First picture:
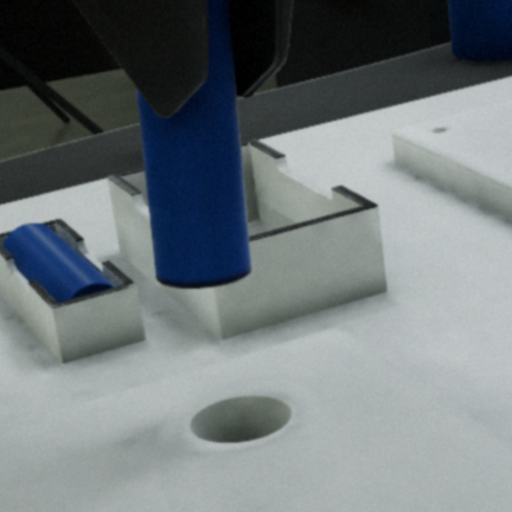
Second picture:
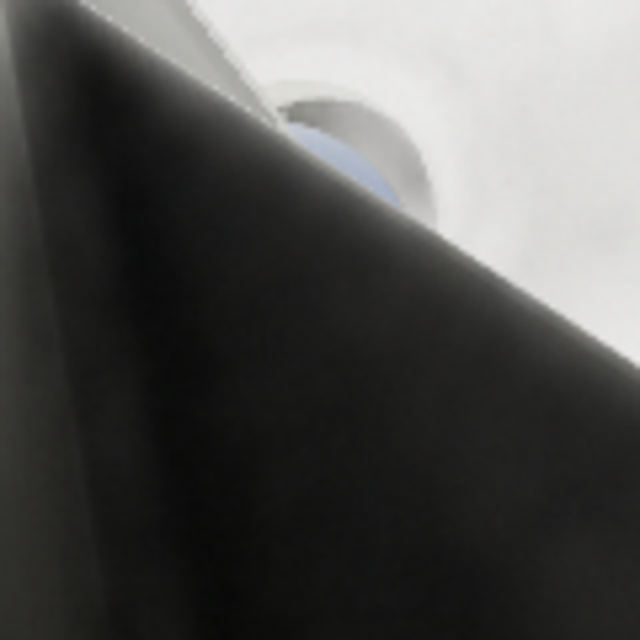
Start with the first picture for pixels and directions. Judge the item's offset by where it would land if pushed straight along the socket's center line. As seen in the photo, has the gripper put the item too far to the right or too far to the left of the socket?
It has put it too far to the left.
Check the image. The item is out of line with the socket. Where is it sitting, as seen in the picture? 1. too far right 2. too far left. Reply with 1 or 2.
2
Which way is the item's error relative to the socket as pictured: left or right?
Left
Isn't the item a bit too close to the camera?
No
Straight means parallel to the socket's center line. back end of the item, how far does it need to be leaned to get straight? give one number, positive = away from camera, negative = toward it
-6°
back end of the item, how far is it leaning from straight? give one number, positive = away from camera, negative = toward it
+6°
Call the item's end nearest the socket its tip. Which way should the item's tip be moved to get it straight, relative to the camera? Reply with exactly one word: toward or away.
away
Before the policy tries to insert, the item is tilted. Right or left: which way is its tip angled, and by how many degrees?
Left, 3 degrees
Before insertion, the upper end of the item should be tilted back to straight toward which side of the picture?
Left
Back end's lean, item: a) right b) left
a
